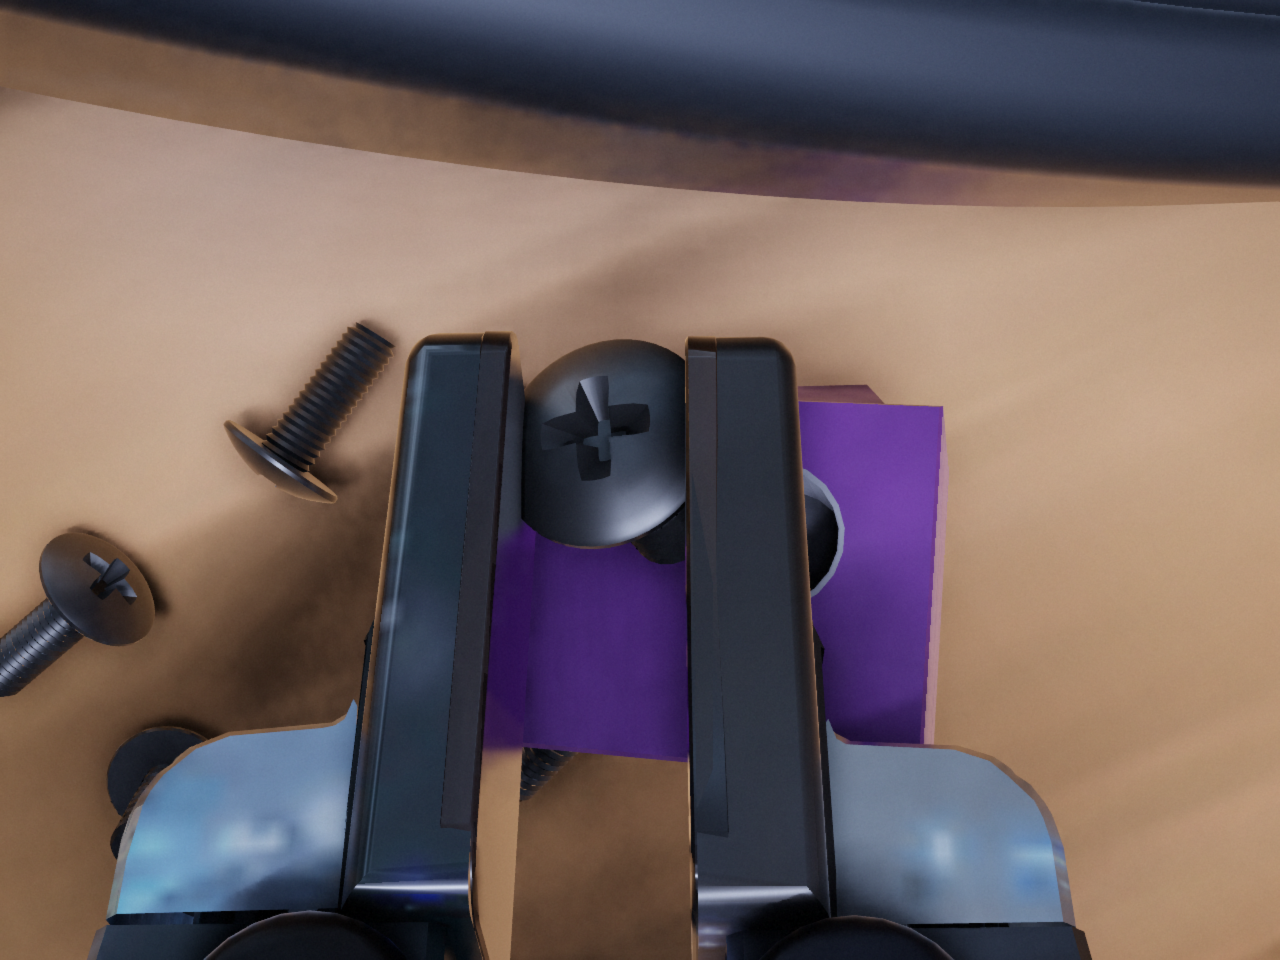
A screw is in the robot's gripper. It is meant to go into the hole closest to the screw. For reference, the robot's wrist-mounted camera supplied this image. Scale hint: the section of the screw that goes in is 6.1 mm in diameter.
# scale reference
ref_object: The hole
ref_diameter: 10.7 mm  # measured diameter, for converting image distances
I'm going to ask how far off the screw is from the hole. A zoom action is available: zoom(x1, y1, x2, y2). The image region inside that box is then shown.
zoom(450, 250, 980, 780)
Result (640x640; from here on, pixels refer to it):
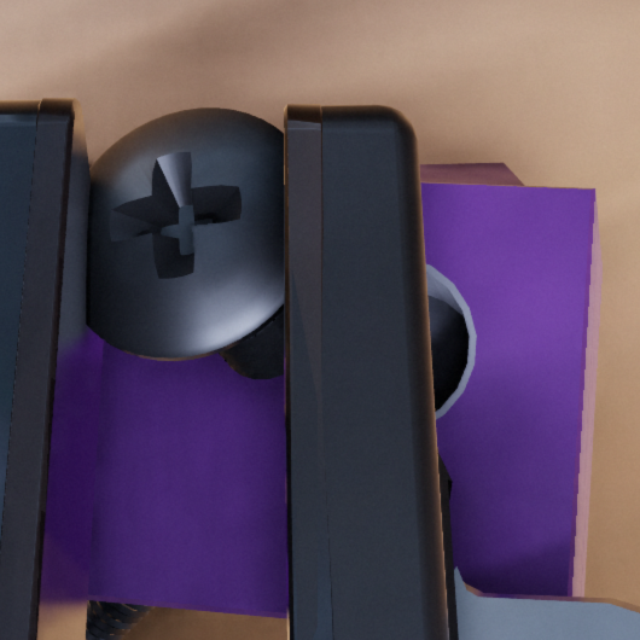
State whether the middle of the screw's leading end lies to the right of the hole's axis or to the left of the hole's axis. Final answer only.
Left
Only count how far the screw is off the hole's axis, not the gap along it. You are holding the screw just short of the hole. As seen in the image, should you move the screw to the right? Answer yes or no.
Yes
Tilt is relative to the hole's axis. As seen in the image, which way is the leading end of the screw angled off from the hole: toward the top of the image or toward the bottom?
bottom
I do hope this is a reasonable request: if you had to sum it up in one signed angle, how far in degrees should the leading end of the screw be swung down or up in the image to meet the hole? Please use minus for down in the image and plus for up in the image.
+13°
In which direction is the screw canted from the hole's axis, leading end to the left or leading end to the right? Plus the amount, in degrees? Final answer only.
6° right
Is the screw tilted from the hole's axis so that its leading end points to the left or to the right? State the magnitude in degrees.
6° right
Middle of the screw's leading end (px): (272,339)
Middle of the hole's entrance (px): (383,344)
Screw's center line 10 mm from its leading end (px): (222,275)
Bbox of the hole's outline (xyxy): [299, 261, 469, 429]
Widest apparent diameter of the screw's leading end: 99 px
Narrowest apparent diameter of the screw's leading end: 87 px
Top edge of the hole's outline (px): (382,260)
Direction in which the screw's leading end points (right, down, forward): [0.31, 0.40, 0.86]
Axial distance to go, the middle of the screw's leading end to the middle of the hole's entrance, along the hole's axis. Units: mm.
Hard to tell from nearly end-on: roughly 0 to 10 mm. A look from the side would settle it.
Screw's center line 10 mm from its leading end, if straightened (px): (239,313)
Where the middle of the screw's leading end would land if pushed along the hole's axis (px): (284,348)
